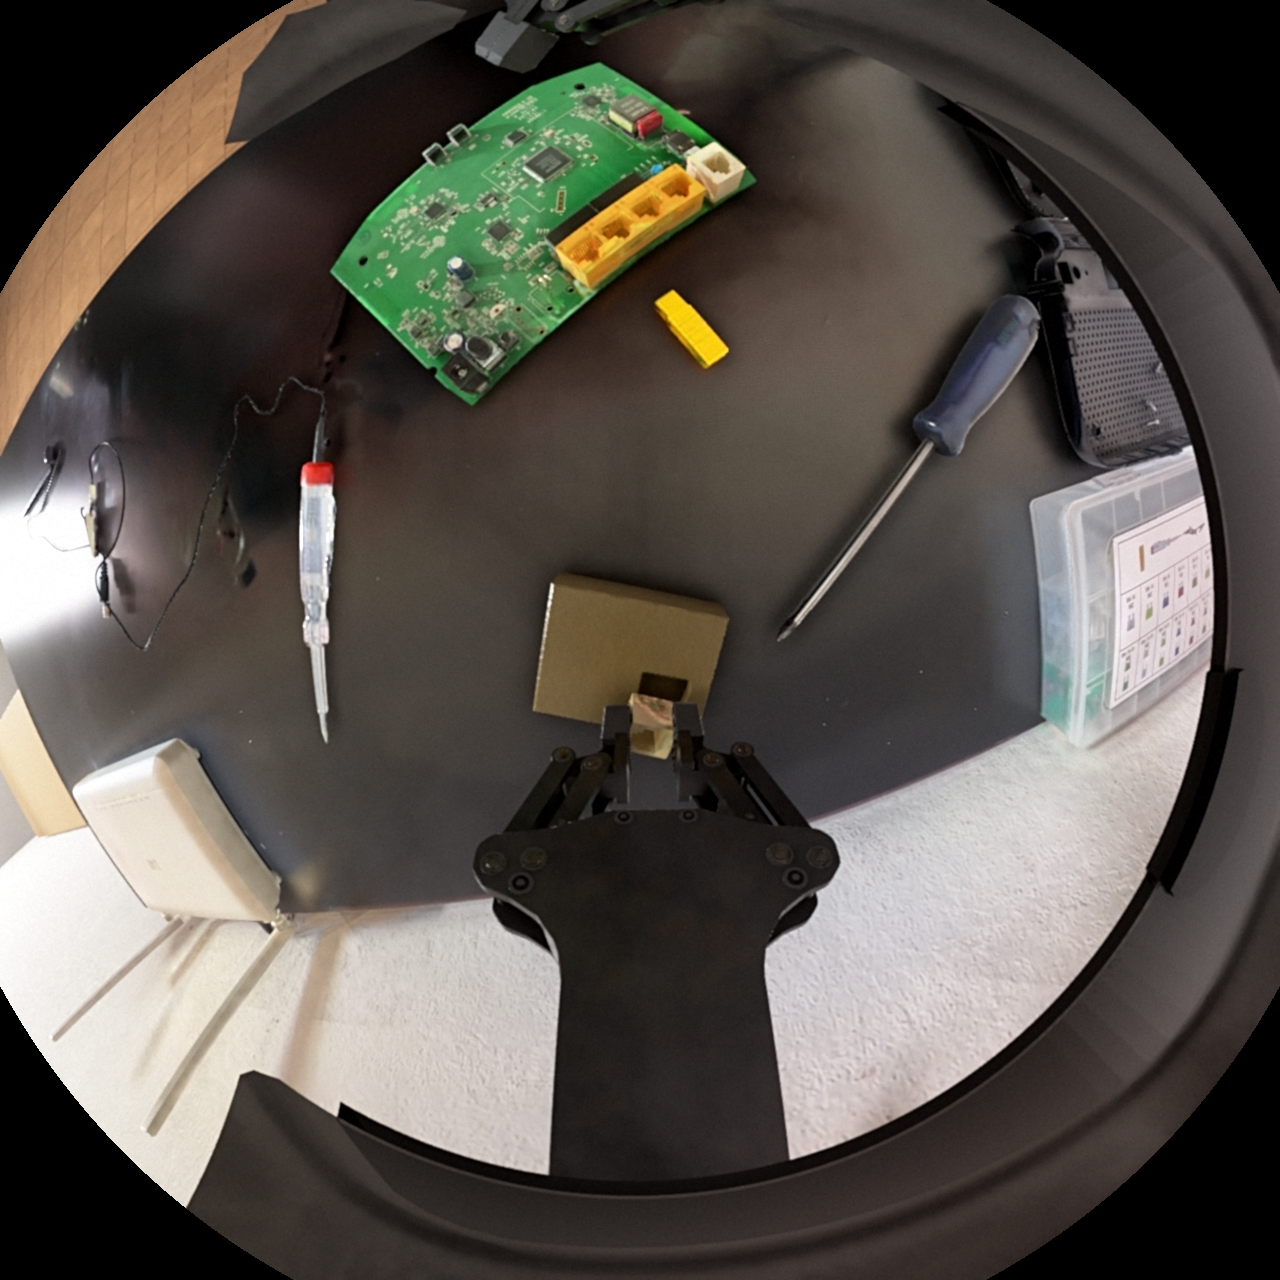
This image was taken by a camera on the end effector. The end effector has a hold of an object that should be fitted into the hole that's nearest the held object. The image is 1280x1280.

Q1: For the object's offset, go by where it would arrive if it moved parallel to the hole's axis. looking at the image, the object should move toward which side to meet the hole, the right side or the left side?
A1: the right side
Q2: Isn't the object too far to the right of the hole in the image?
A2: No
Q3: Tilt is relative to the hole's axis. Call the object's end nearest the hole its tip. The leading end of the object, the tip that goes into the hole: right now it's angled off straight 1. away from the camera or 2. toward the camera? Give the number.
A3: 2
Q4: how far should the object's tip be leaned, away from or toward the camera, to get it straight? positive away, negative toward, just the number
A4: +13°
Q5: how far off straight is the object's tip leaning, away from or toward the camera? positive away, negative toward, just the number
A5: -13°
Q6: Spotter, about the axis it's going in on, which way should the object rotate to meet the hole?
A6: Counterclockwise
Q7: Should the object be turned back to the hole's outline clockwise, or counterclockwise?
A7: counterclockwise
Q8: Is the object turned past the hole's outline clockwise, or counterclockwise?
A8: clockwise
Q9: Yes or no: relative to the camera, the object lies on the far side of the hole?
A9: Yes
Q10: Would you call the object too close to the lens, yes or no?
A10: No
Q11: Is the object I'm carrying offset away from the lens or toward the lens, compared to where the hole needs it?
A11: It's offset away from the lens.
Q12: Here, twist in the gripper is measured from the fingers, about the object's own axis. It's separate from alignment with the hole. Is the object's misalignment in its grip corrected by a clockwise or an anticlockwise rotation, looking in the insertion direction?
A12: Anticlockwise
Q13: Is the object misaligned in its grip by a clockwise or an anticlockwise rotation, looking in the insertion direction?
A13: Clockwise
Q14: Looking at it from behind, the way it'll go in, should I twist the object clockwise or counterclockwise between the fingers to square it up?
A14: counterclockwise
